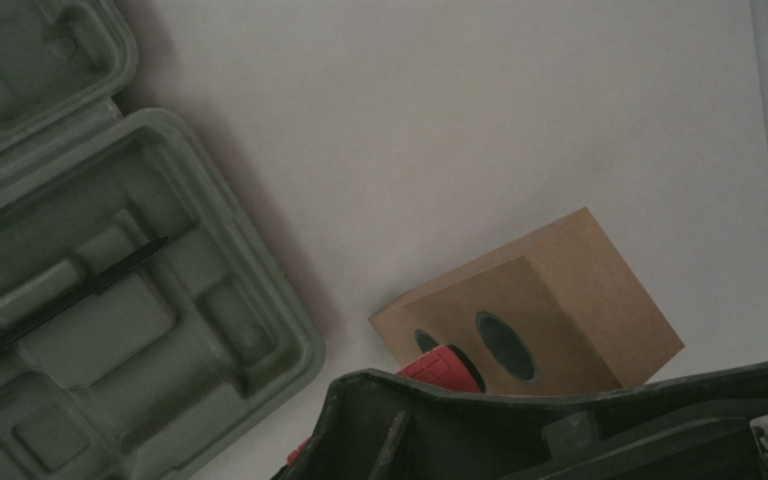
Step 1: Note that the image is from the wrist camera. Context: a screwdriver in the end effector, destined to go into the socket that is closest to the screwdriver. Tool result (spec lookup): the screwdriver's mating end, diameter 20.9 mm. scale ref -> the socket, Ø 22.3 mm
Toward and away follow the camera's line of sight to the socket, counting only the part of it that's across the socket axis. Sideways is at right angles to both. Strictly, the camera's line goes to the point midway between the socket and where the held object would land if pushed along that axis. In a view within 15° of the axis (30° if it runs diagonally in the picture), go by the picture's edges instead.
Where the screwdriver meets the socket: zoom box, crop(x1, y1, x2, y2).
crop(410, 260, 580, 430)
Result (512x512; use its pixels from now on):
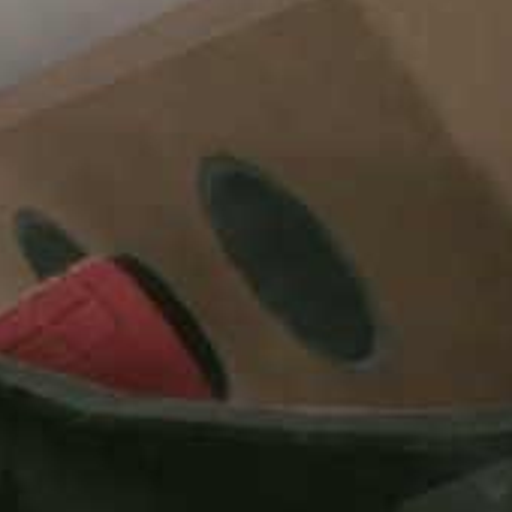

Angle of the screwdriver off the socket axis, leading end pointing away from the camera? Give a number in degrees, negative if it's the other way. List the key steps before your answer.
If it were straight, the screwdriver would be seen about 72° from end-on
It's seen about 78° from end-on
Its rear end leans 78 - 72 = 6° away from the camera, so its leading end points towards the camera
Answer: -6

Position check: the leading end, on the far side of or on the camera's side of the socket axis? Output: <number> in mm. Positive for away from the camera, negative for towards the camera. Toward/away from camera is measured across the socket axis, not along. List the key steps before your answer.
Leading end at x=184, y=316, socket at x=290, y=266
Gap along the axis ≈ 12.3 mm
Pushed straight in, it lands at x=281, y=239
Its miss has a component of 10.7 px towards the camera
Scale that way ≈ 3.84 px/mm
Offset = 10.7 / 3.84 = 2.8 mm
Answer: -2.8

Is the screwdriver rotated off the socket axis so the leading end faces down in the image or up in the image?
down

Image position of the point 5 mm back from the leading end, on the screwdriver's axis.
x=142, y=348

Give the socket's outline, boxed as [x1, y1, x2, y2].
[210, 170, 375, 362]

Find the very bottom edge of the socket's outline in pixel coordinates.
x=367, y=360

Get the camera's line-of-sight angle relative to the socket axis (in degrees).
69

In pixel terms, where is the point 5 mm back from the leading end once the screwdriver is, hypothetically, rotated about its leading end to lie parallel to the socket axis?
x=144, y=348

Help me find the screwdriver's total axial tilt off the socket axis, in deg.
7
